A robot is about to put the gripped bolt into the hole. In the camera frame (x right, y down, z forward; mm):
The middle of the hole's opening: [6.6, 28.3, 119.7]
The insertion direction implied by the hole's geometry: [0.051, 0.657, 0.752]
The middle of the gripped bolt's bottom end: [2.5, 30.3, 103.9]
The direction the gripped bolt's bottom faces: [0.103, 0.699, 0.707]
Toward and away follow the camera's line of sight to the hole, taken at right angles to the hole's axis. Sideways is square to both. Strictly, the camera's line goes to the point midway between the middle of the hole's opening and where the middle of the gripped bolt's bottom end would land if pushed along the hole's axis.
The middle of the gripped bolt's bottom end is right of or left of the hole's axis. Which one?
Left

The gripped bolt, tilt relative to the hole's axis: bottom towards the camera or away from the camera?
Towards

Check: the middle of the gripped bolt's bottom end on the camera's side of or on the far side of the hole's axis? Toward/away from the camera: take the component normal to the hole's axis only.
Camera's side

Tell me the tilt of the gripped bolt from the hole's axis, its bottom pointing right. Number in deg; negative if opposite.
3
